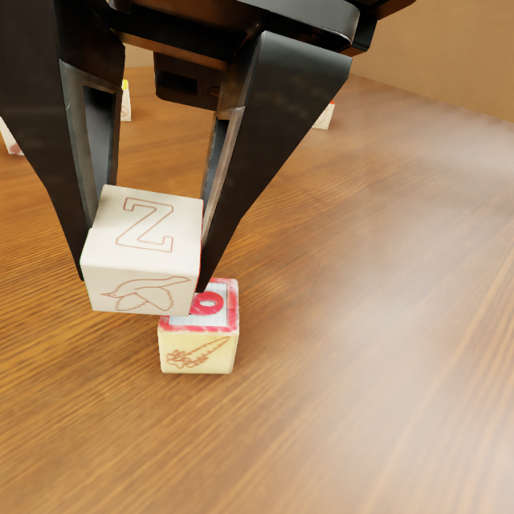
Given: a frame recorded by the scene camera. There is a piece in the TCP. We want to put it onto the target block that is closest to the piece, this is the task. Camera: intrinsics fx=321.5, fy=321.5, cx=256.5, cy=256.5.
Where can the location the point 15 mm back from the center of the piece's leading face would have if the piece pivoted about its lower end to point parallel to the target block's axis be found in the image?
(144, 246)
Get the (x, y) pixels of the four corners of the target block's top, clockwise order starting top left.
(167, 274), (238, 278), (240, 335), (156, 332)
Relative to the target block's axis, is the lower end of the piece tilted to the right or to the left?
left
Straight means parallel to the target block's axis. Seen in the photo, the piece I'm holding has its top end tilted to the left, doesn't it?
No
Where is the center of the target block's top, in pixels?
(201, 302)
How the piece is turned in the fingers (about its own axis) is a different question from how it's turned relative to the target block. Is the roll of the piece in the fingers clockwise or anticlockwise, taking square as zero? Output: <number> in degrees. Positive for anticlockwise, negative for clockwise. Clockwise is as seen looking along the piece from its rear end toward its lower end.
0
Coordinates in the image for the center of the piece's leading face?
(148, 278)
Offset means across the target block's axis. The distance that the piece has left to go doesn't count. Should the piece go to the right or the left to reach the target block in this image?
The right
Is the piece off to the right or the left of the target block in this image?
The left
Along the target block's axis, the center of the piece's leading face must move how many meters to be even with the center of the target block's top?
0.0132 m
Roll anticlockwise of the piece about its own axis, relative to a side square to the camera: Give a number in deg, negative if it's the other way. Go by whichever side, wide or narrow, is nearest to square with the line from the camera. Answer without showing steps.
-6
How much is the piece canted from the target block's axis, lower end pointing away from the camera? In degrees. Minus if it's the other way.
13
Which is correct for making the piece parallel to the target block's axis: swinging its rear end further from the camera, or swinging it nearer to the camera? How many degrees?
13° further
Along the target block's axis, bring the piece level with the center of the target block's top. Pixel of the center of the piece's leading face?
(150, 301)
